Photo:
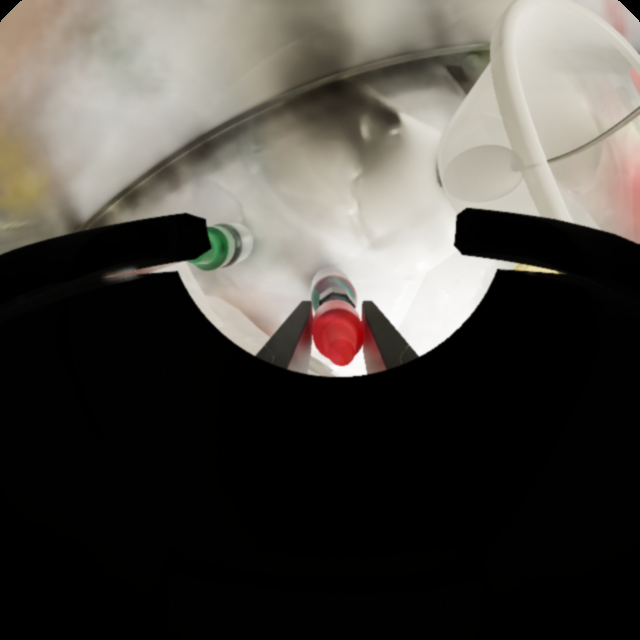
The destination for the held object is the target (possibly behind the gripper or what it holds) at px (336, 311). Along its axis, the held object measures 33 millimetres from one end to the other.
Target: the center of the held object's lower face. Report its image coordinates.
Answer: (336, 323)

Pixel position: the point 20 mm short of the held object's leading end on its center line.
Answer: (337, 339)

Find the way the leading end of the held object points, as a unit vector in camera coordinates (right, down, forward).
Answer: [0.04, -0.28, 0.96]

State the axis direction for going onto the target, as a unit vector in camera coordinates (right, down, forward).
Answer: [0.02, -0.29, 0.96]

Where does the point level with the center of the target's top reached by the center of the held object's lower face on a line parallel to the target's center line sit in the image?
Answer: (336, 322)

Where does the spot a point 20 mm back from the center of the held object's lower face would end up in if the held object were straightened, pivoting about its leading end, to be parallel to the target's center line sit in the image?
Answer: (338, 340)

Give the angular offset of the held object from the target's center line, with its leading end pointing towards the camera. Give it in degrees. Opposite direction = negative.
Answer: -1.1

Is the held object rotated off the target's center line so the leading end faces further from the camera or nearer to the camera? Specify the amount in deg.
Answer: further, 1.1°

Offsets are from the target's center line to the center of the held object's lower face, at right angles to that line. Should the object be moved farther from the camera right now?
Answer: No

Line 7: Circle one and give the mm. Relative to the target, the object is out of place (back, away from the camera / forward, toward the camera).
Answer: Back, away from the camera, 5 mm

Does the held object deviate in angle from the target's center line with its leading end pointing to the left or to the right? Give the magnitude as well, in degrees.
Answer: right, 0.9°

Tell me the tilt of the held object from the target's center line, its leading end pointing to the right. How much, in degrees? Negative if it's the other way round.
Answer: 0.9
